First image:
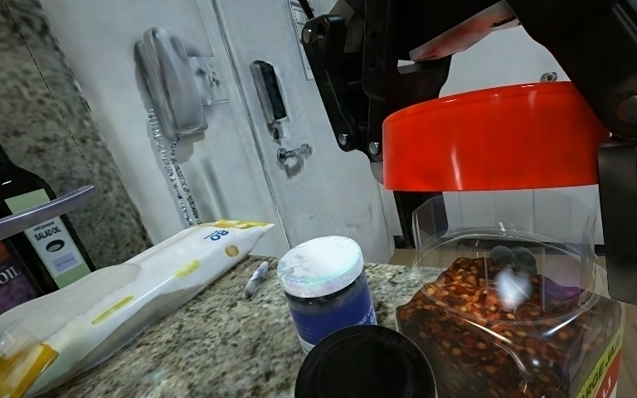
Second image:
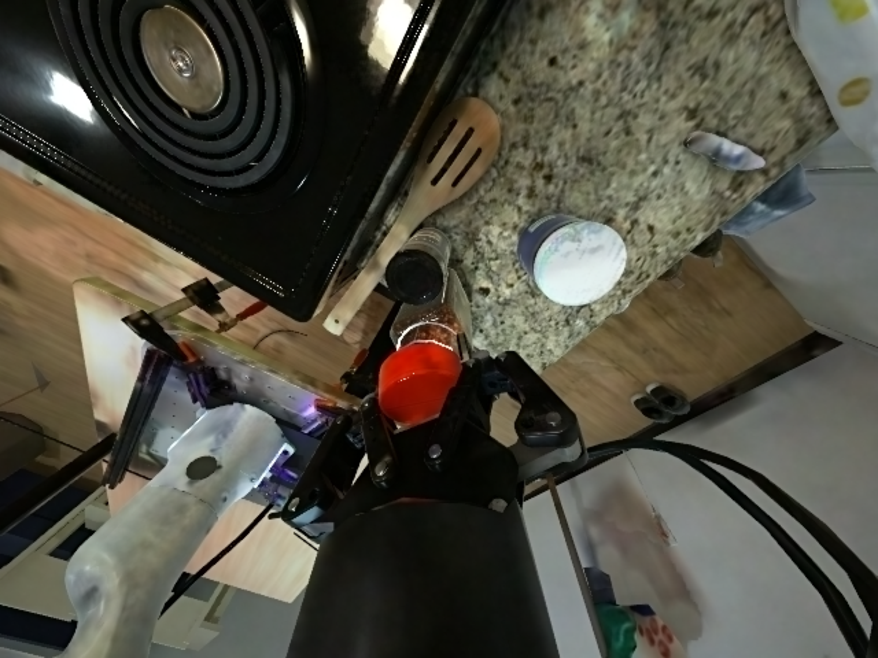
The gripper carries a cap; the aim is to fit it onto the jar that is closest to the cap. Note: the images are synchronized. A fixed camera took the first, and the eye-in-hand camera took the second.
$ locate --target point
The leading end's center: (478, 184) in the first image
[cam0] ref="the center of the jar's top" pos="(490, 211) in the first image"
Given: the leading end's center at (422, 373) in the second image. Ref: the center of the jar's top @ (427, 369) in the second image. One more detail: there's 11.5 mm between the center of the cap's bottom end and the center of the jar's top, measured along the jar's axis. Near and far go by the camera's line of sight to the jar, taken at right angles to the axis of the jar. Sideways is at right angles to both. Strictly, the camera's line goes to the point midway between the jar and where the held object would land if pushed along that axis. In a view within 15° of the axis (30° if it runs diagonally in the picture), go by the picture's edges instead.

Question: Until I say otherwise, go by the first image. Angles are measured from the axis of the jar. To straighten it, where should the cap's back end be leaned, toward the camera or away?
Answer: It should be leaned toward the camera.

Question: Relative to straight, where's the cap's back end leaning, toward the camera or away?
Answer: It's leaning away from the camera.

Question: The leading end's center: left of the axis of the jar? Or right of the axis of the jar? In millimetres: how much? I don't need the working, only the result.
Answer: Left, 3 mm

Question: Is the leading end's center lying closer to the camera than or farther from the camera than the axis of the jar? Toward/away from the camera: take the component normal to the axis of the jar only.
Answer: Closer

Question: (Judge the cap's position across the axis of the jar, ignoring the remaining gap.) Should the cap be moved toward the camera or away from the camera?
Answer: away from the camera

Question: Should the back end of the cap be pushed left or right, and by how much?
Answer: Left, 3°

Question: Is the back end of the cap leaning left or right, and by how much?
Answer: Right, 3°
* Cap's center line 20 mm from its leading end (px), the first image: (477, 118)
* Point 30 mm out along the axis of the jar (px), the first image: (485, 119)
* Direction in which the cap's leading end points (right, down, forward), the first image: [0.06, 1.00, 0.08]
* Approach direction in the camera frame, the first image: [0.24, 0.92, 0.31]
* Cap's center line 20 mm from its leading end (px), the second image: (425, 398)
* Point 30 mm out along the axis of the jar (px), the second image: (421, 398)
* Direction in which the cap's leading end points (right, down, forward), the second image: [-0.14, -0.65, 0.75]
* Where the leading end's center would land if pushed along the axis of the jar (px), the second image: (424, 363)
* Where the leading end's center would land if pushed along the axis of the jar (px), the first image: (480, 218)
